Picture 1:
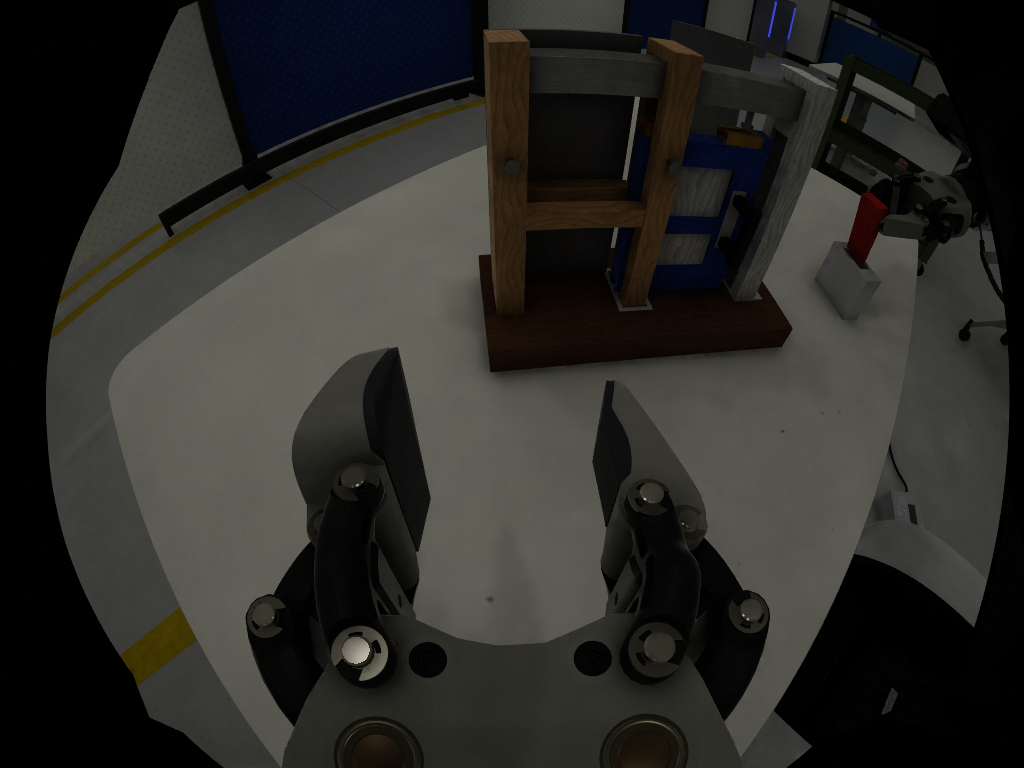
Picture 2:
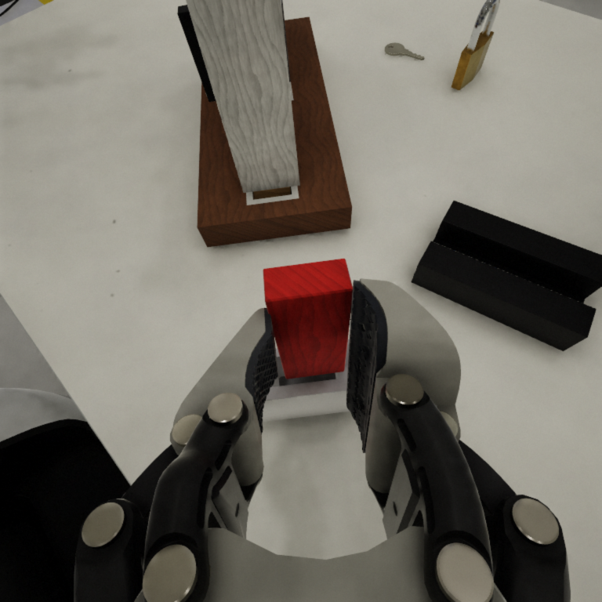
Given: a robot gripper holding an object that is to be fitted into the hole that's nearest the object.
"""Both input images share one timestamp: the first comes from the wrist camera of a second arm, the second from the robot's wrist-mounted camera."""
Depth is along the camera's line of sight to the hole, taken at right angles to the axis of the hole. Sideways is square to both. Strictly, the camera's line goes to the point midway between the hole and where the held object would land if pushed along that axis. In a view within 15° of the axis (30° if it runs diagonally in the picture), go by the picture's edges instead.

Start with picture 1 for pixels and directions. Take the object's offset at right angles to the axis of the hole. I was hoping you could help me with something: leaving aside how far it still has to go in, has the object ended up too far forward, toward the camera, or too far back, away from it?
back

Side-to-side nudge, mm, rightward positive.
2.6 mm

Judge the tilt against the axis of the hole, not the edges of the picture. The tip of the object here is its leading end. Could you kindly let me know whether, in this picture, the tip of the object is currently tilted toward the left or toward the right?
The tip is tilted toward the right.

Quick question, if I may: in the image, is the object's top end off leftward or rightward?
It is off 6.5° leftward.

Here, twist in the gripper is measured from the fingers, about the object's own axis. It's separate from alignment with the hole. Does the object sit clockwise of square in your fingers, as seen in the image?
No
